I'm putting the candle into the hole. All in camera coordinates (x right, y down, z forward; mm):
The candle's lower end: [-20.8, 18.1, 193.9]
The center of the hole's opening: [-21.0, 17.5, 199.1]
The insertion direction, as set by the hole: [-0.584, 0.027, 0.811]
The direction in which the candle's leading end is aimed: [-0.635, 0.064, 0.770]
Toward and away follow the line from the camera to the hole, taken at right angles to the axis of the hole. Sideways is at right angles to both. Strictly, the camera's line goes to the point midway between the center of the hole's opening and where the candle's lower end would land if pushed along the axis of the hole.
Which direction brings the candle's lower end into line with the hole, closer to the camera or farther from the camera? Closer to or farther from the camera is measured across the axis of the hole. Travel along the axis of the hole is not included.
farther
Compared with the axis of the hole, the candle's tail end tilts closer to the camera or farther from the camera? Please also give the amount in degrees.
farther, 3 degrees
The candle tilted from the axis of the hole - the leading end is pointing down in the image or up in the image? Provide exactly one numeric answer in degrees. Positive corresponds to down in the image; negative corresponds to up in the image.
3
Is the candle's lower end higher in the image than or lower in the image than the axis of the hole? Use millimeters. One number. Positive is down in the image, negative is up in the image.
1
